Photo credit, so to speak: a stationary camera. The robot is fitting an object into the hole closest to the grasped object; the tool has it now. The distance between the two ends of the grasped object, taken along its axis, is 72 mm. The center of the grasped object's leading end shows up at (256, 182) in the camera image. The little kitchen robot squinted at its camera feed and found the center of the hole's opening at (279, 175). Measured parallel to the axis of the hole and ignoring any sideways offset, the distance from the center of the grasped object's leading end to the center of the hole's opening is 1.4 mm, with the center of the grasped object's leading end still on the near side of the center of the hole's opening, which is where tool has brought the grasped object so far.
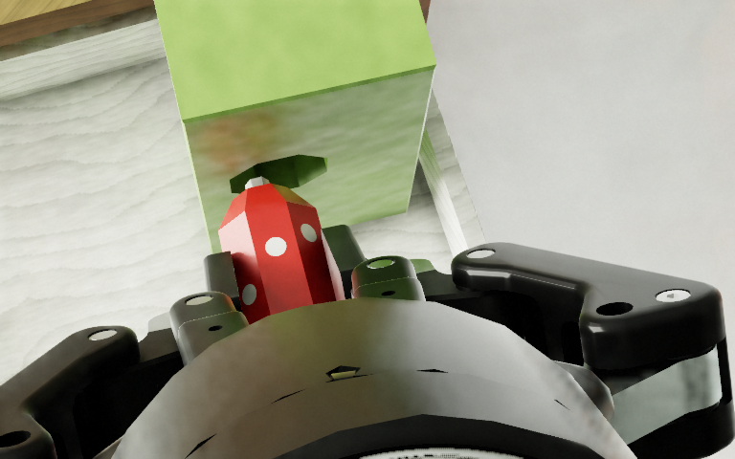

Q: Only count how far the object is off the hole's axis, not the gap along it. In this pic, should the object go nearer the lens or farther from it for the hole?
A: Farther

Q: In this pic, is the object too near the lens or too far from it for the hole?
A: Too near

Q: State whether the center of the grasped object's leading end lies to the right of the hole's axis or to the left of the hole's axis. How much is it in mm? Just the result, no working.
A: Left, 5 mm

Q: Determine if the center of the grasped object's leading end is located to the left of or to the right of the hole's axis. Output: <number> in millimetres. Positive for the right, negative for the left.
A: -5

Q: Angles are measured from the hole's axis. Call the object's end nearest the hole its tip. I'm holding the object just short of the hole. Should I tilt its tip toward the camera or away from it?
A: Toward the camera.

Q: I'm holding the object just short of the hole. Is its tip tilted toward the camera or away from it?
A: Away from the camera.

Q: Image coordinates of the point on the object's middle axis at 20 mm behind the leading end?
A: (276, 260)

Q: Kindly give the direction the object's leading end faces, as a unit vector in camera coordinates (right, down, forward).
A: [-0.25, -0.87, 0.43]

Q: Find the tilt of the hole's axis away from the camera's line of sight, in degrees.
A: 71 degrees

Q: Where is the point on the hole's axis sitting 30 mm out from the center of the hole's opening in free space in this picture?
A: (309, 299)

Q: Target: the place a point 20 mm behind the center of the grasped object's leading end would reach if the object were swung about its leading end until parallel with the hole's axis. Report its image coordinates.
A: (276, 265)

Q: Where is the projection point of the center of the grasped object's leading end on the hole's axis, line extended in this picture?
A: (280, 181)

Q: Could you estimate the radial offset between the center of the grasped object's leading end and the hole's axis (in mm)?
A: 6 mm
